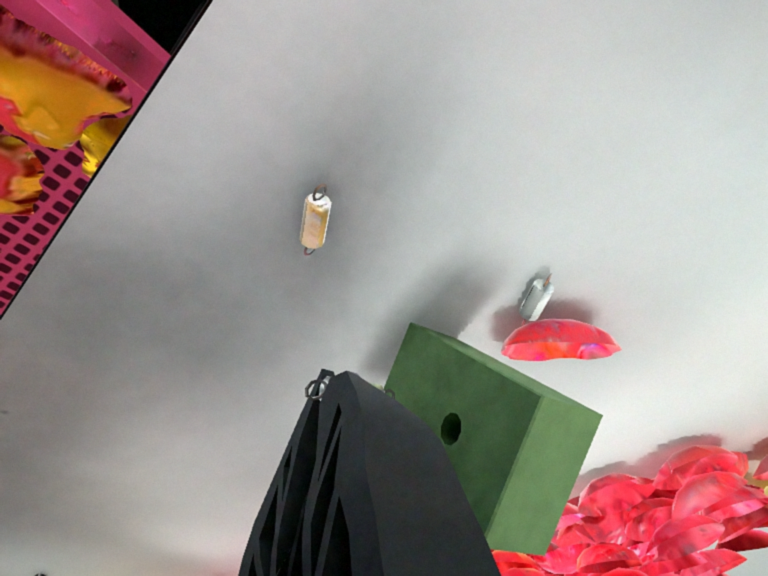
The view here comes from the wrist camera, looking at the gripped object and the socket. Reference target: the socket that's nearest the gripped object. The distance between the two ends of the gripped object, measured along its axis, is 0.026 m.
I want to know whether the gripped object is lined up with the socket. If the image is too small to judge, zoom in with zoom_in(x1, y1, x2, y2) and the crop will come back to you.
zoom_in(250, 280, 540, 570)
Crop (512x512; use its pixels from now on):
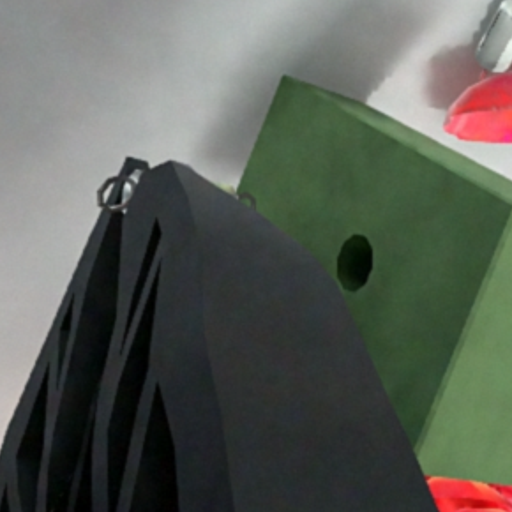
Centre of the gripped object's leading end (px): [255, 212]
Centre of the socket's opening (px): [354, 262]
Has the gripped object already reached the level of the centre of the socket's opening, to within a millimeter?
No
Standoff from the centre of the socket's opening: 25 mm
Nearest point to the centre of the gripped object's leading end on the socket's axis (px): [230, 231]
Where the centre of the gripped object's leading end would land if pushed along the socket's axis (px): [381, 245]
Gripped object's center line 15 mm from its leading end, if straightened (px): [168, 188]
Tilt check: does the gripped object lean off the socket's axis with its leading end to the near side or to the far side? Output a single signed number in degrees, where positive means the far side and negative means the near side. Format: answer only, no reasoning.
5.0
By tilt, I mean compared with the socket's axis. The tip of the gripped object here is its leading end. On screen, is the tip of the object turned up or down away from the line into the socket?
up
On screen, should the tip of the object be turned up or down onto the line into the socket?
down
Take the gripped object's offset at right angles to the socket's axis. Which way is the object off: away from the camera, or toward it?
toward
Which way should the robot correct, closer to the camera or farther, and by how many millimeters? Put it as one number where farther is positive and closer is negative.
+6 mm
